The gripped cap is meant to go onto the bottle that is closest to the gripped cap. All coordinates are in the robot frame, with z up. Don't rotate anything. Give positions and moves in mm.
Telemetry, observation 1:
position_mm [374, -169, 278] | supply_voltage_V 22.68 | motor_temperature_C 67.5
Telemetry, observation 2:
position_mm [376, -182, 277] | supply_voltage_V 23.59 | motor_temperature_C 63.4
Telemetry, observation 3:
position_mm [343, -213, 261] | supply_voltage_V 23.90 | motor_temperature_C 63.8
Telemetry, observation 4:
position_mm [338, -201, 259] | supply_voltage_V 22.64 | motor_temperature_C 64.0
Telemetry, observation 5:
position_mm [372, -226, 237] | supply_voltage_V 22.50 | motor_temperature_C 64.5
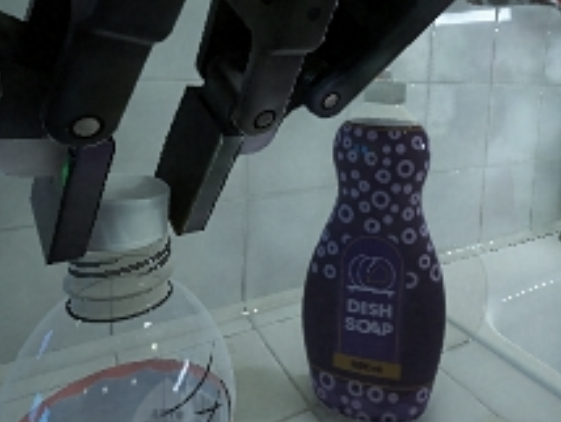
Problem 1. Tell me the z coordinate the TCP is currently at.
237 mm
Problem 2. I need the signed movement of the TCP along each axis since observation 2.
[-4, -44, -40]
